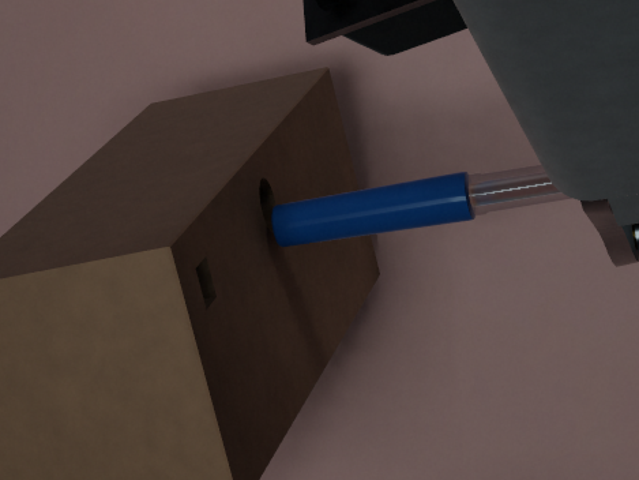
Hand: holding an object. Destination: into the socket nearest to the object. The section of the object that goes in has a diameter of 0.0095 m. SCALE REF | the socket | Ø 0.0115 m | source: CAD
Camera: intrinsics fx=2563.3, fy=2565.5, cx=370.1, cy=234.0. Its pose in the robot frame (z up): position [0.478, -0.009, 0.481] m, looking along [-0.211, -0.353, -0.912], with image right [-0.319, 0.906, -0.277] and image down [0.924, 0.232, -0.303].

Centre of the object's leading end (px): (276, 226)
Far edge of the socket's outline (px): (275, 203)
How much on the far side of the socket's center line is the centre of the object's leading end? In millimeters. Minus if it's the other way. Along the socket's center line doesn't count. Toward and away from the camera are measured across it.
-4.8
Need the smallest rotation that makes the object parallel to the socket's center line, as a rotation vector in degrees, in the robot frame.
[1, 1, 1]
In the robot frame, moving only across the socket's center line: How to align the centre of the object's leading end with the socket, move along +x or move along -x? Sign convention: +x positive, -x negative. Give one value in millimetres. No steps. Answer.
-5.5
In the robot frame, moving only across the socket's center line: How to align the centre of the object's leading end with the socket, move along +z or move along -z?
-z
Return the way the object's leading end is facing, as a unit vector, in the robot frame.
[0.40, -0.91, 0.02]
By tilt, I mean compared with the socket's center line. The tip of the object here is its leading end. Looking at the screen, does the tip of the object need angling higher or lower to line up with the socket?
Lower
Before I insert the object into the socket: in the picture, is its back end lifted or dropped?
Dropped
